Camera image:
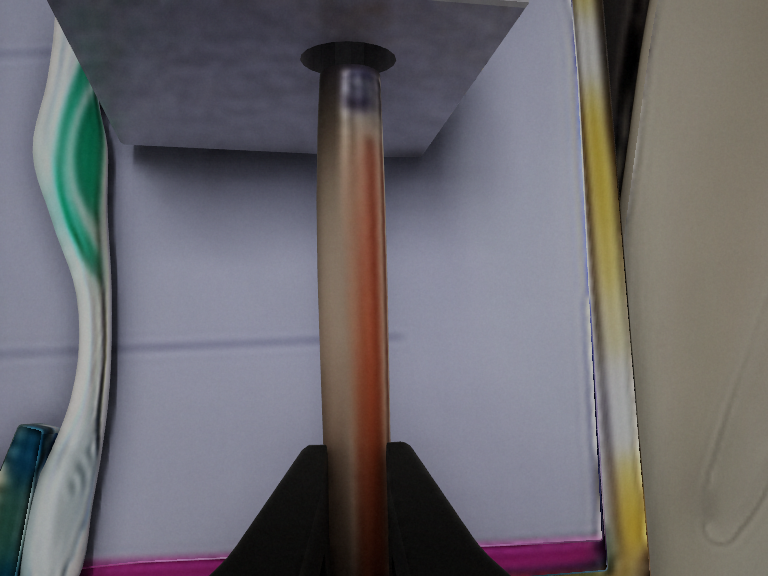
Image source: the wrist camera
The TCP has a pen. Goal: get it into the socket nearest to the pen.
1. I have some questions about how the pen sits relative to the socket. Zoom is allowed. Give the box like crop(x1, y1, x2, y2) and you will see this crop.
crop(190, 0, 550, 360)
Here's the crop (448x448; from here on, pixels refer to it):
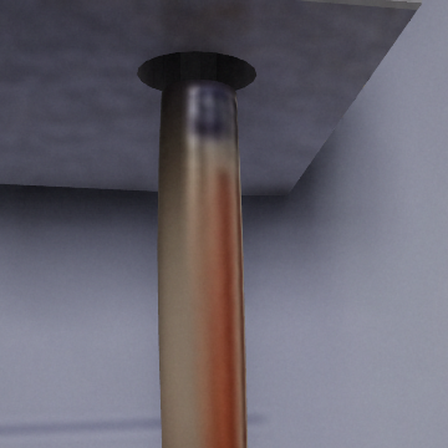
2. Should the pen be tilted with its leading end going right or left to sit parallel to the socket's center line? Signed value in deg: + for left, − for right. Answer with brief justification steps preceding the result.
Leading end at (198, 93)
30 mm back along its center line: (203, 331)
If it were straight, that would be at (197, 332)
The difference has a component of 6.3 px right
At about 8.37 px/mm, that's 6.3 / 8.37 = 0.8 mm
Its rear end leans asin(0.8 / 30) = 2° that way, so its leading end points left
So: -2
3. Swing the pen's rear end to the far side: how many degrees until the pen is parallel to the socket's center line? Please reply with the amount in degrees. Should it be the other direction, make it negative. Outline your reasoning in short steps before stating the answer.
Leading end at (198, 93)
30 mm back along its center line: (203, 331)
If it were straight, that would be at (197, 332)
The difference has a component of 0.7 px to the near side
At about 1.34 px/mm, that's 0.7 / 1.34 = 0.5 mm
Its rear end leans asin(0.5 / 30) = 1° that way, so its leading end points to the far side
So: 1
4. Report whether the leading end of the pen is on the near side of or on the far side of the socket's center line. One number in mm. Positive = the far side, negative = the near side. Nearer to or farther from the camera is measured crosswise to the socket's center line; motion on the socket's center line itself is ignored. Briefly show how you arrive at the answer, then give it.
Leading end at (198, 93), socket at (196, 74)
Gap along the axis ≈ 3.2 mm
Pushed straight in, it lands at (199, 68)
Its miss has a component of 6.2 px to the near side
Scale that way ≈ 3.32 px/mm
Offset = 6.2 / 3.32 = 1.9 mm
So: -1.9
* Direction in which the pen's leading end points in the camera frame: [-0.02, -0.99, 0.15]
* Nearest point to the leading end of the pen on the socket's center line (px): (196, 99)
